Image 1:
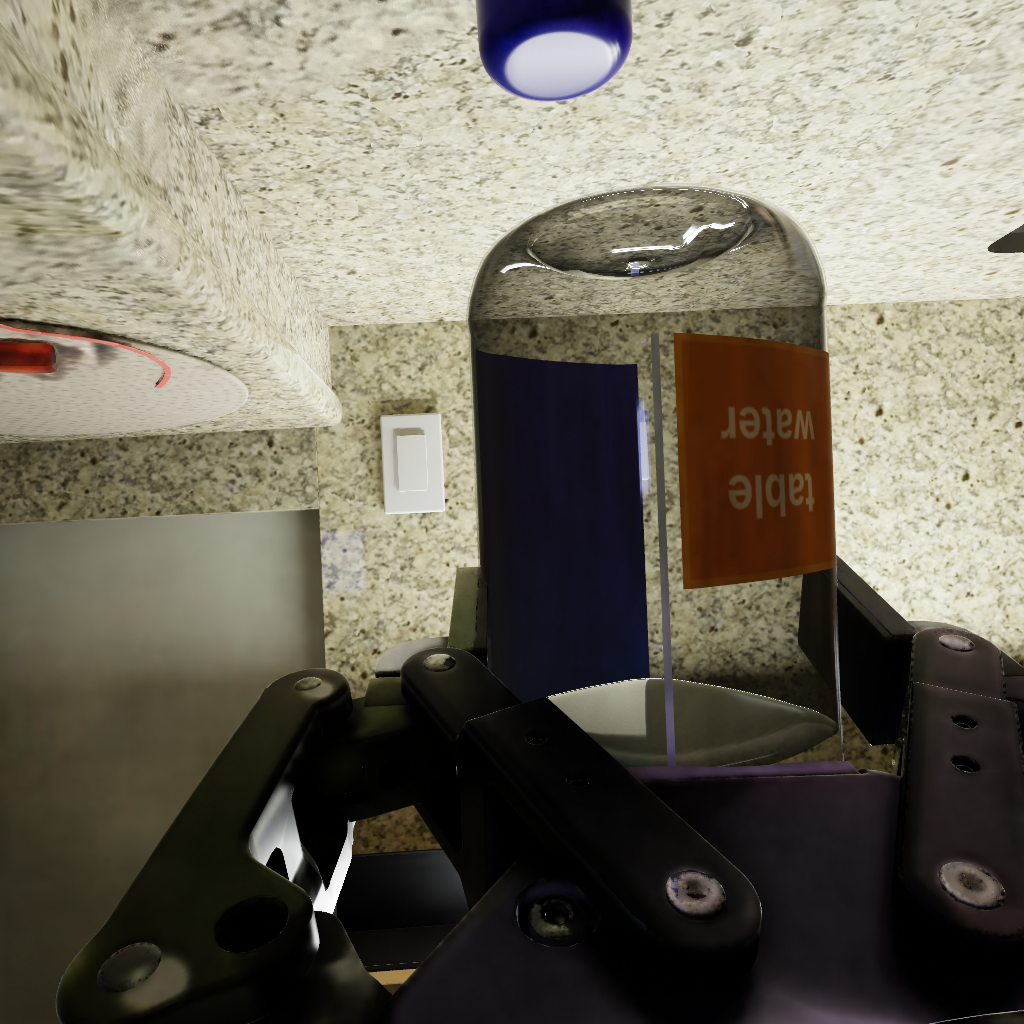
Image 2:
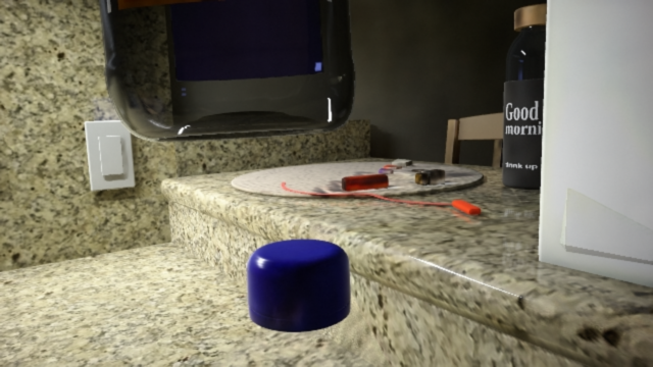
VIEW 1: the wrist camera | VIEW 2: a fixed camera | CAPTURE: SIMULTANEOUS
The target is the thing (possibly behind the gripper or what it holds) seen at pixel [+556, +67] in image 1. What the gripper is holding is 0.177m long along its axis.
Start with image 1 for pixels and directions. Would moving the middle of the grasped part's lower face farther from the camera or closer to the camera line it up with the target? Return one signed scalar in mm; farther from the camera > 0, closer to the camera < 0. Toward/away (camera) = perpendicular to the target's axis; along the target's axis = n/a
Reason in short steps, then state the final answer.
Image 1: leading end at (637, 234), target at (556, 67)
Image 2: leading end at (245, 136), target at (297, 247)
Let g be the gap along the axis, d the offset away from image 1's camera, and s the offset to the right in image 1
s ≈ 14.0 mm
In image 1 it looks 30.3 mm out along the axis: 0.84 g + 0.54 d - 0.03 s = 30.3
In image 2 it looks -13.1 mm across the axis (right is positive): -0.67 d - 0.74 s = -13.1
Solving: g = 33.9 mm, d = 4.1 mm
Answer: -4.1

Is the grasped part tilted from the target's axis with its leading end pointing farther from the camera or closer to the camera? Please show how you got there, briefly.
If it were straight, the grasped part would be seen about 68° from end-on
It's seen about 72° from end-on
Its back end leans 72 - 68 = 4° farther from the camera, so its leading end points closer to the camera
Answer: closer

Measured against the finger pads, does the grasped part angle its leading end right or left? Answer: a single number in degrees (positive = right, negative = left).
0

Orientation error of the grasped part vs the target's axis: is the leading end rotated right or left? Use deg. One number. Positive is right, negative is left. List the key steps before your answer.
Leading end at (637, 234)
50 mm back along its center line: (646, 484)
If it were straight, that would be at (653, 483)
The difference has a component of 5.7 px left
At about 5.1 px/mm, that's 5.7 / 5.1 = 1.1 mm
Its back end leans asin(1.1 / 50) = 1° that way, so its leading end points right
Answer: 1
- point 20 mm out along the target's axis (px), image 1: (562, 165)
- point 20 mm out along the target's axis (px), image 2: (295, 181)
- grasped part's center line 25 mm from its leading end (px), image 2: (238, 43)
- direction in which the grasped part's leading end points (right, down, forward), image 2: [0.06, 1.00, 0.07]
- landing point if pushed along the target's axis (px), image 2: (251, 256)
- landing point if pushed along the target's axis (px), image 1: (627, 70)

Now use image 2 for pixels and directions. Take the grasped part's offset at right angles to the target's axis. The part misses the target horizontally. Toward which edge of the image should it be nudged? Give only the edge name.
right

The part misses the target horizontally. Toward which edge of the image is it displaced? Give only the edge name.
left
